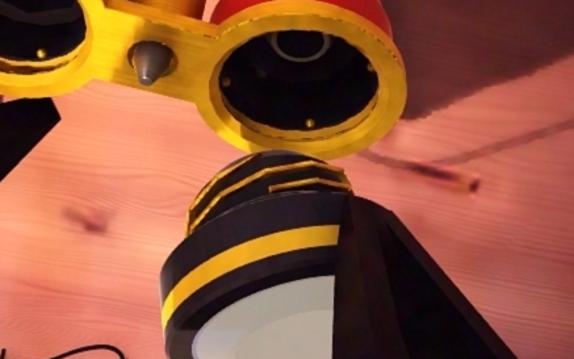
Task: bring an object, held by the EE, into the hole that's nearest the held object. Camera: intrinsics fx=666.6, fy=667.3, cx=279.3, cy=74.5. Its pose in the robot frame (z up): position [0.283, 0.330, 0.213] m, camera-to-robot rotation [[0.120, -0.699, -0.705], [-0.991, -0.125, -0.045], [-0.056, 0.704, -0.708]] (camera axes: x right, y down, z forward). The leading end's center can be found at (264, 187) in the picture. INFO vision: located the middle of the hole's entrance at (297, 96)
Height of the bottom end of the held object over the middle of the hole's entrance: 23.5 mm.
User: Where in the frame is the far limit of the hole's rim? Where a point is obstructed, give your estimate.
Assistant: (292, 151)

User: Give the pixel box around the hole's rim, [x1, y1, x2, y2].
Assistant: [211, 31, 386, 151]

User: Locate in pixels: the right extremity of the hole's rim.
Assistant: (385, 102)

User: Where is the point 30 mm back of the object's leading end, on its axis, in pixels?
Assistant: (292, 307)

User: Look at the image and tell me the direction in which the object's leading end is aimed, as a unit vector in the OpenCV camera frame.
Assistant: [-0.21, -0.69, 0.69]

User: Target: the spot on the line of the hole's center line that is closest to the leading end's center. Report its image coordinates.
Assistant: (294, 172)

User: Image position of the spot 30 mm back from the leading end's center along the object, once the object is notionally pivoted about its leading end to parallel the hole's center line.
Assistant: (253, 309)

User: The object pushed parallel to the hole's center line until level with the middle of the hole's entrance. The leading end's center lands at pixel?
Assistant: (271, 111)

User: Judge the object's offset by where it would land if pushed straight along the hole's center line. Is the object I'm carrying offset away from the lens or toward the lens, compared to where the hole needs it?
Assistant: It's offset away from the lens.

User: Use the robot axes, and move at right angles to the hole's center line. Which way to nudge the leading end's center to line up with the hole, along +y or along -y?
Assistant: -y

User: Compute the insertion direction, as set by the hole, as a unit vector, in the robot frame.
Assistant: [0.00, 0.00, -1.00]

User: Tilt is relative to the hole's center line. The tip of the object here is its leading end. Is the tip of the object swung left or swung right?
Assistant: It's swung left.

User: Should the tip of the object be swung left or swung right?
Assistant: It should be swung right.

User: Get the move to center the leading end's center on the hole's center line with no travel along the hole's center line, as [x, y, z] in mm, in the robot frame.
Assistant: [6.9, -6.0, 0.0]

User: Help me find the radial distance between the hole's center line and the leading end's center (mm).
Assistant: 9.1 mm
